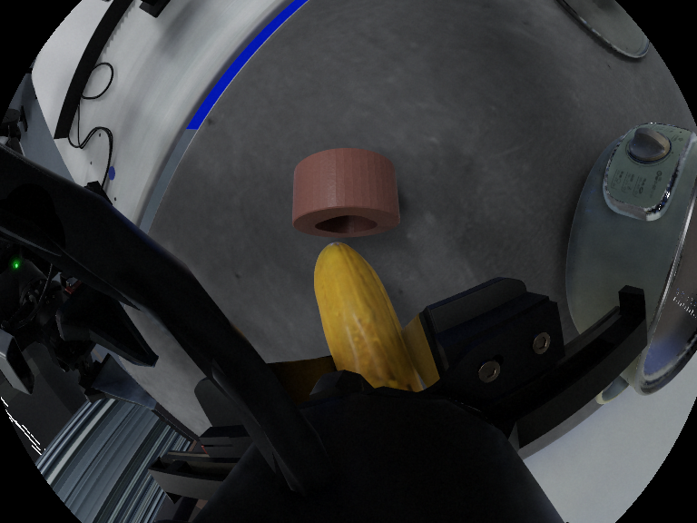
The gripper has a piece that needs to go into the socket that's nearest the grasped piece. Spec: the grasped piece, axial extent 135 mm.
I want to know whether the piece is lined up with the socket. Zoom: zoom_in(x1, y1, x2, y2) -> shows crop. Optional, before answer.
zoom_in(160, 130, 460, 430)
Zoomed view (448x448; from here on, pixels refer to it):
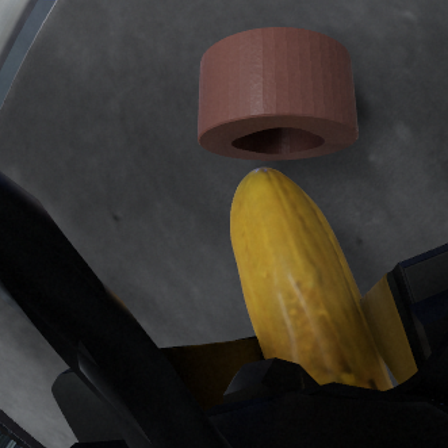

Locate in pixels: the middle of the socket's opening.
(278, 142)

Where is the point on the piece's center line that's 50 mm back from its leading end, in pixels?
(305, 303)

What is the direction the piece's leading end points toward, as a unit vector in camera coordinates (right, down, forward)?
[-0.36, -0.90, 0.25]

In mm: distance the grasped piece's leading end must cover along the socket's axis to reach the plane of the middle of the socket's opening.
11 mm

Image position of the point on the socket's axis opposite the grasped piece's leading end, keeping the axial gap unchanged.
(279, 172)

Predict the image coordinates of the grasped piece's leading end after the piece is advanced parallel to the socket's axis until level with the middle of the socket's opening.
(253, 139)

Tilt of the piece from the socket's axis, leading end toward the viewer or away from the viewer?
Away

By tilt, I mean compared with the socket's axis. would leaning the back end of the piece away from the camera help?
yes

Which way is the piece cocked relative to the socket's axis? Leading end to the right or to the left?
Left

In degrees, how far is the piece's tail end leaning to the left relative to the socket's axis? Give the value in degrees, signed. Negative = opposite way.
-19

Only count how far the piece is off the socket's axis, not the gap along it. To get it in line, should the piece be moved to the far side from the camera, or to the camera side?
To the far side from the camera, 4 mm.

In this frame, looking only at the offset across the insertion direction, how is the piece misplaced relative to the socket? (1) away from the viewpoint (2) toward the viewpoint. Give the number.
2

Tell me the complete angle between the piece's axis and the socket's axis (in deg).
20 deg
